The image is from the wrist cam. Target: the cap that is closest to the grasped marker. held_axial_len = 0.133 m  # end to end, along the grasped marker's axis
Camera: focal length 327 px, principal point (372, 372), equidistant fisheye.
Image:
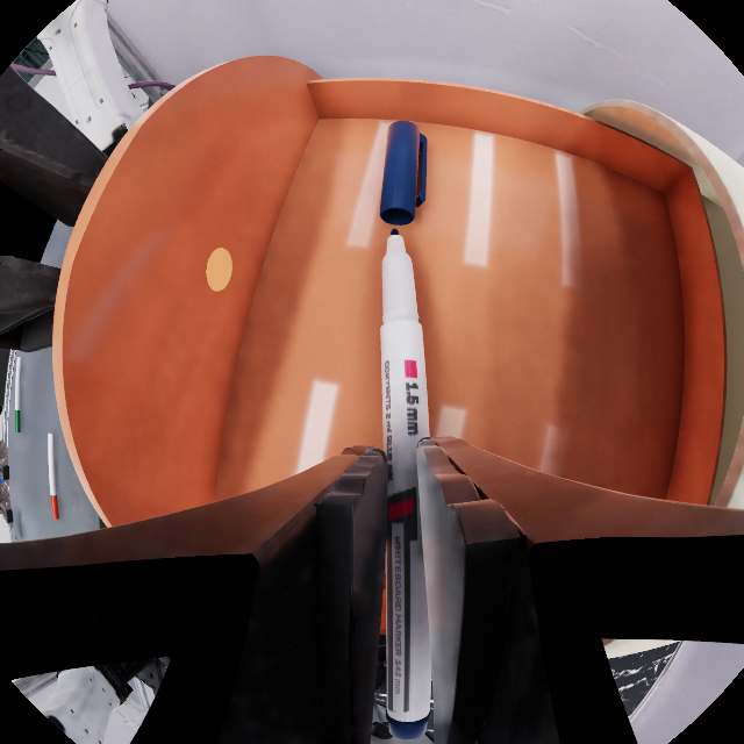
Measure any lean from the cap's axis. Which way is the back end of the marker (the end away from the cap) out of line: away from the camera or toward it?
Toward it

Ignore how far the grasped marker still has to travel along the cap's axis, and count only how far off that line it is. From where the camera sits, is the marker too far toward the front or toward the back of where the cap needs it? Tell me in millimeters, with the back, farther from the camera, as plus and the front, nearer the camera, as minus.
-4.7 mm

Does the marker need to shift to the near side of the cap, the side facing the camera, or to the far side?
far

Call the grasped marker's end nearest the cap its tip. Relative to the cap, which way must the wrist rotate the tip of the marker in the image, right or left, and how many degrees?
Right, 6.8 degrees
